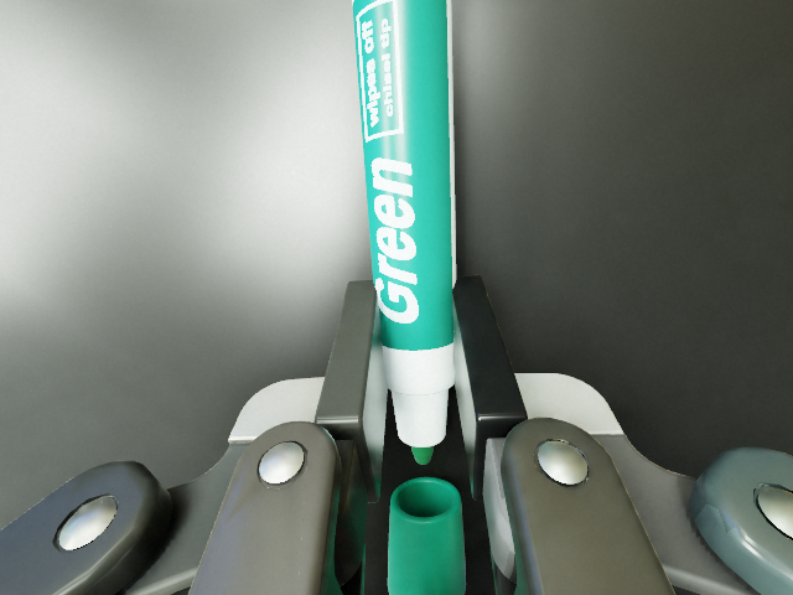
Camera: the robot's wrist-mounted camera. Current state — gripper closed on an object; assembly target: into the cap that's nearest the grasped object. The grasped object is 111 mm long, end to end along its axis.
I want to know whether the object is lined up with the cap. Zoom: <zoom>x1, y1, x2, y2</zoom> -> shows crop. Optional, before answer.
<zoom>280, 240, 620, 580</zoom>
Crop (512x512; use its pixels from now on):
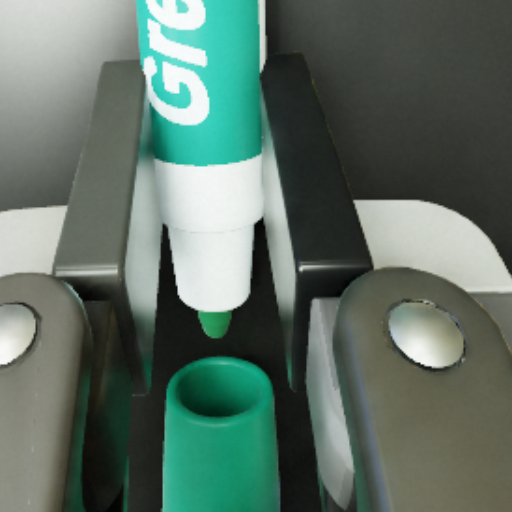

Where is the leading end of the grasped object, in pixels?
(215, 332)

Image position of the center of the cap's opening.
(218, 387)

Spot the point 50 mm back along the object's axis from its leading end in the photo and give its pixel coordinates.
(200, 12)

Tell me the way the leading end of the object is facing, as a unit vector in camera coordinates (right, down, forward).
[0.06, 0.98, 0.19]

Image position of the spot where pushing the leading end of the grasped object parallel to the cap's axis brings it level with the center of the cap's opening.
(218, 374)

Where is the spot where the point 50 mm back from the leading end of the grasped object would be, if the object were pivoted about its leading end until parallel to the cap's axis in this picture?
(192, 13)

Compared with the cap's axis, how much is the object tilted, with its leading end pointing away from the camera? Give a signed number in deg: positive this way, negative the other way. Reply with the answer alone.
5

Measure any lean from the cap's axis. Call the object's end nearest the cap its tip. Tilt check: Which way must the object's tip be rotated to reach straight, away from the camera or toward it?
The tip must be rotated 5° toward the camera.

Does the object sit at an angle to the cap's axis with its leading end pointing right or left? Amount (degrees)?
left, 1°

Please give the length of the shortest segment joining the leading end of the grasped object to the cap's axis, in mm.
3 mm
